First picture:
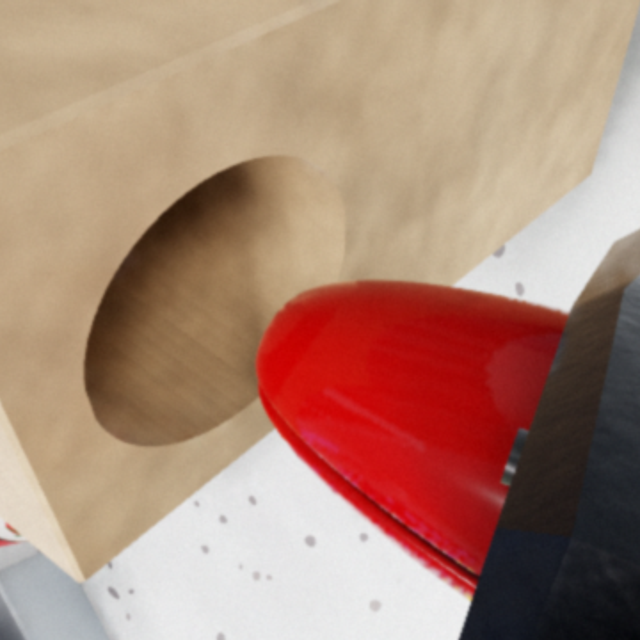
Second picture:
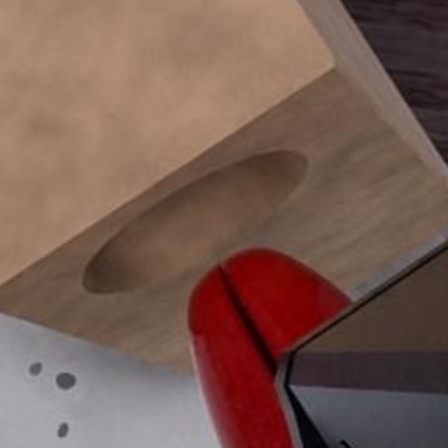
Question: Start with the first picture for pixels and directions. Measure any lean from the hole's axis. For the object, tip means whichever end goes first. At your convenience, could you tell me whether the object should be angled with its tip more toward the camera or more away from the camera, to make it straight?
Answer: Away
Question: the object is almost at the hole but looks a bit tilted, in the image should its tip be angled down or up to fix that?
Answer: its tip should be angled up.
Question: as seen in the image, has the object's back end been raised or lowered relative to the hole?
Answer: it's been raised.
